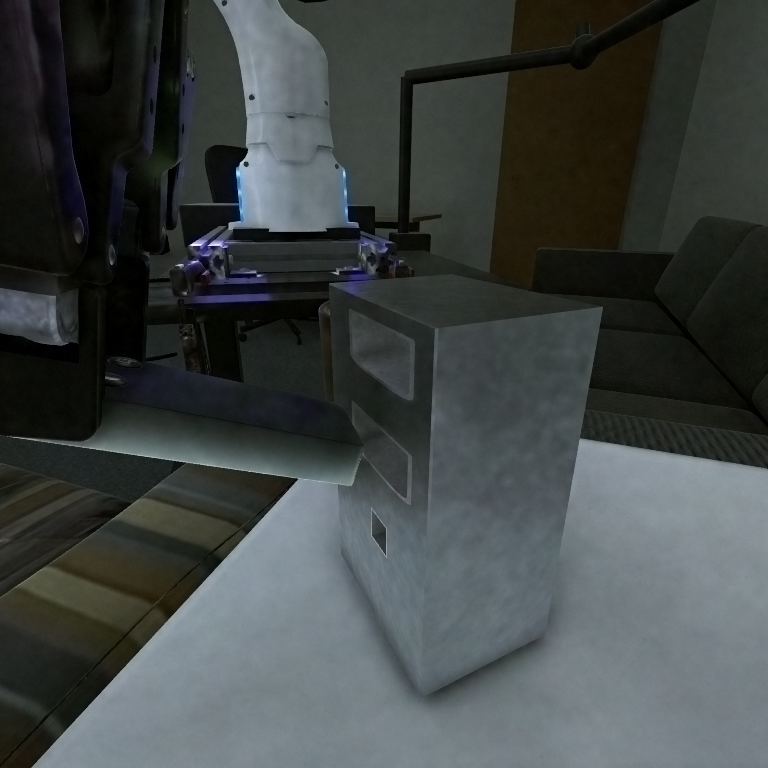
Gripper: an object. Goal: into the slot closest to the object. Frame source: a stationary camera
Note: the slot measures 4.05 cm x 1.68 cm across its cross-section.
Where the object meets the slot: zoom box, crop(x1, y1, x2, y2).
crop(130, 310, 550, 730)
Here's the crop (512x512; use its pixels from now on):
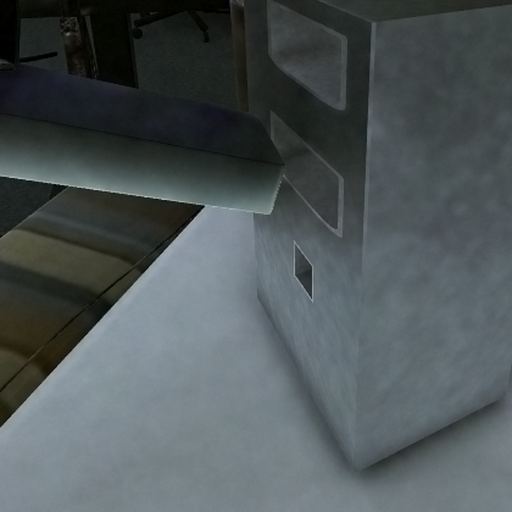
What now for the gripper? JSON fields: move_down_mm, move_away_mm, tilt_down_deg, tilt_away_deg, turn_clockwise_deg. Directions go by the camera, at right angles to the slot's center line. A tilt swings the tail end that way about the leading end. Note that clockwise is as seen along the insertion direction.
{"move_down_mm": 4.5, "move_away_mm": -3.2, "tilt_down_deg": 22, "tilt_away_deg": 0, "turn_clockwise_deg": 2}
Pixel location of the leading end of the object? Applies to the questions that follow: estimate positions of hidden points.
(263, 162)
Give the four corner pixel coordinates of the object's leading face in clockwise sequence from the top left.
(258, 114), (288, 166), (271, 221), (245, 158)
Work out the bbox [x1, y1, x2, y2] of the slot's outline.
[273, 115, 338, 236]
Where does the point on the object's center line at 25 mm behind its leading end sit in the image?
(172, 145)
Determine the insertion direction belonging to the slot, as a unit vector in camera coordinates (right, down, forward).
[0.90, -0.16, 0.41]
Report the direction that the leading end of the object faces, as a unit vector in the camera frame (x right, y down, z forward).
[0.92, 0.21, 0.34]
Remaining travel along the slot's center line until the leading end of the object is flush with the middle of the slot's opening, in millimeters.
9.2 mm
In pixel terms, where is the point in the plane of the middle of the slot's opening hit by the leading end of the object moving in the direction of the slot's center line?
(294, 154)
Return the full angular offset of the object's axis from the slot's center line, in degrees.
22
